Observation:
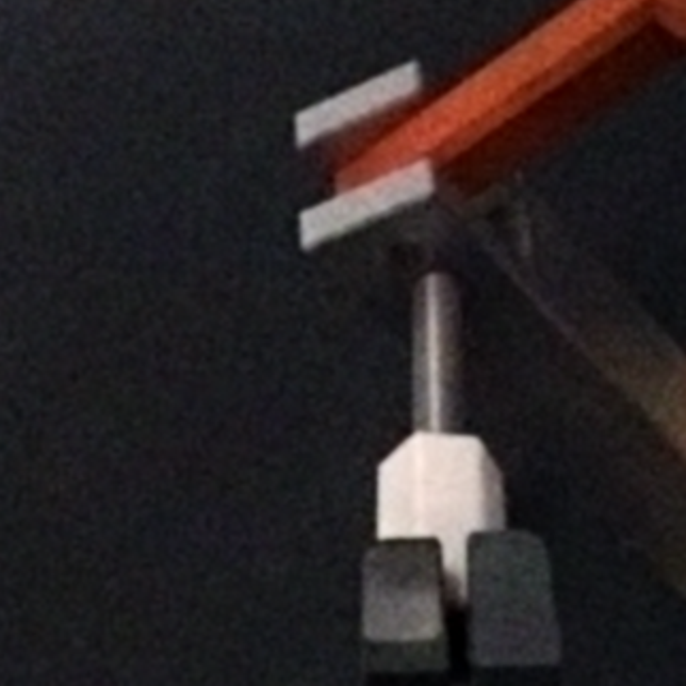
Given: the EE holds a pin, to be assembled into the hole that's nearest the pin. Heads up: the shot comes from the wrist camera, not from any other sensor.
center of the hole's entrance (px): (404, 259)
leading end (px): (436, 285)
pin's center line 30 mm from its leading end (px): (440, 483)
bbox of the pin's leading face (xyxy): [413, 268, 459, 302]
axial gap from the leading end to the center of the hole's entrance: 3.2 mm
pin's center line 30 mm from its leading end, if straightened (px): (460, 510)
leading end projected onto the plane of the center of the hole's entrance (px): (434, 264)
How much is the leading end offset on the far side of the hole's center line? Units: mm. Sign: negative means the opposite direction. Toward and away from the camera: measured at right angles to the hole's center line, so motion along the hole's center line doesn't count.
+1.8
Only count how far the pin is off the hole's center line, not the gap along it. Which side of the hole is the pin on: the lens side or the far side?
the far side
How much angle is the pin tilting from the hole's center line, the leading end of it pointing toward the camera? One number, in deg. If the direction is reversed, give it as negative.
-10.7
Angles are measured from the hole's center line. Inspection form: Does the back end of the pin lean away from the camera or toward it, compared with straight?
The back end leans 10.7° toward the camera.
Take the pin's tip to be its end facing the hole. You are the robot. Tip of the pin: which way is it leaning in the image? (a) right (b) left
a
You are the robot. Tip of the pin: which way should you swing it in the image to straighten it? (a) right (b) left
b
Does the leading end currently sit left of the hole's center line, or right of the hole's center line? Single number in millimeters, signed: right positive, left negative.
+3.8
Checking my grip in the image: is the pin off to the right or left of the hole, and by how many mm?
Right, 3.8 mm
